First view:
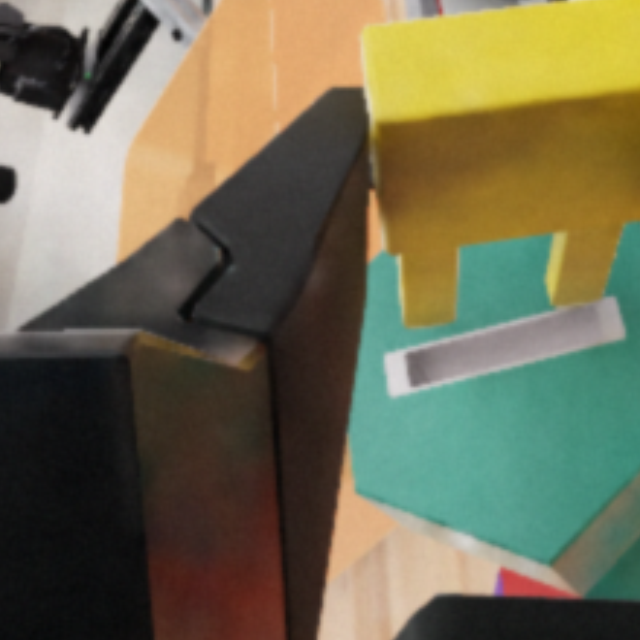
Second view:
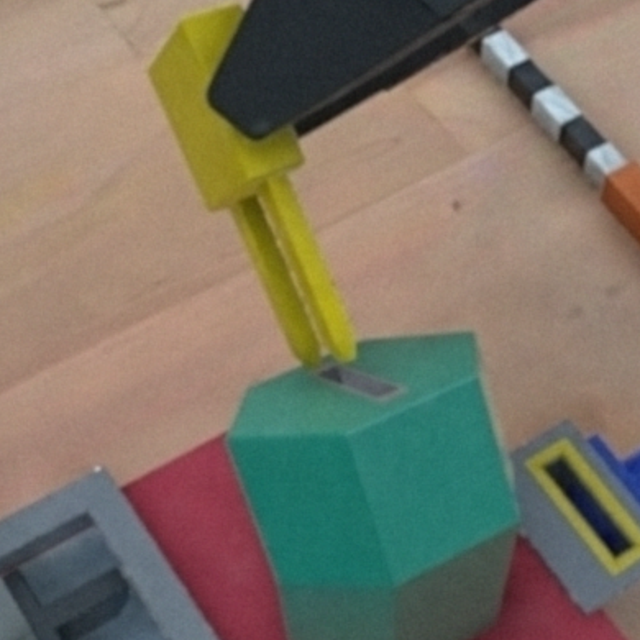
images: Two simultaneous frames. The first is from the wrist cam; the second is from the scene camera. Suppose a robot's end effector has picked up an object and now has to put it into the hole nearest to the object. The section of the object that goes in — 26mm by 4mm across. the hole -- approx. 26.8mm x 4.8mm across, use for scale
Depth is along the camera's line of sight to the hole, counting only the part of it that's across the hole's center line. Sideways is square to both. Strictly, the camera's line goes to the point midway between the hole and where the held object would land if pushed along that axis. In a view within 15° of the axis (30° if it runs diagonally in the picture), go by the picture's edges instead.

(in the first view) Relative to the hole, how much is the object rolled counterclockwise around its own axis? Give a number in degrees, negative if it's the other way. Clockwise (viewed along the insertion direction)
-1
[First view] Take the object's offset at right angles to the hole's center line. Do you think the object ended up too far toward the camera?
No
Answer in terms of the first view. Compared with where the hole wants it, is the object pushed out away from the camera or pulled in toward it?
Pushed out
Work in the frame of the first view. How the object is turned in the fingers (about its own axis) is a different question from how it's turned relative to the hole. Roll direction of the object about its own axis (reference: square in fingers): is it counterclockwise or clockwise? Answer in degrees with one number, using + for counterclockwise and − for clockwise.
10
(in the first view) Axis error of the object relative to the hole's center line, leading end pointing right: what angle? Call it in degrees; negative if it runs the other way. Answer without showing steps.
-13
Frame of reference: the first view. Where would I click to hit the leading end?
(500, 310)
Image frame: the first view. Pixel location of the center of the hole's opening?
(502, 346)
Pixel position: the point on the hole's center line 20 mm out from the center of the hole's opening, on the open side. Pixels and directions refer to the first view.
(470, 295)
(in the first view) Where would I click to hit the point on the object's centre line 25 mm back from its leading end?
(509, 227)
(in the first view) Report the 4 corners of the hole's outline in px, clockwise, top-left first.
(404, 353), (594, 304), (604, 339), (409, 388)
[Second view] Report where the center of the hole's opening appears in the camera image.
(355, 381)
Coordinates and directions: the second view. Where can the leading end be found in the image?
(330, 364)
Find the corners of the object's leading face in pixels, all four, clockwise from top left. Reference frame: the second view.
(304, 371), (316, 366), (359, 356), (346, 362)
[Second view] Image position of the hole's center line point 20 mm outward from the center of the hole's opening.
(322, 276)
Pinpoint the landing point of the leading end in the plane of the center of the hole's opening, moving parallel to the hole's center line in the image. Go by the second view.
(337, 386)
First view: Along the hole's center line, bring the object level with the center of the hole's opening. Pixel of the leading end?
(506, 321)
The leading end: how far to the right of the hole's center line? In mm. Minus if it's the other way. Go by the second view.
-3.3
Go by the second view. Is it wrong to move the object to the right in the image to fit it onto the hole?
No
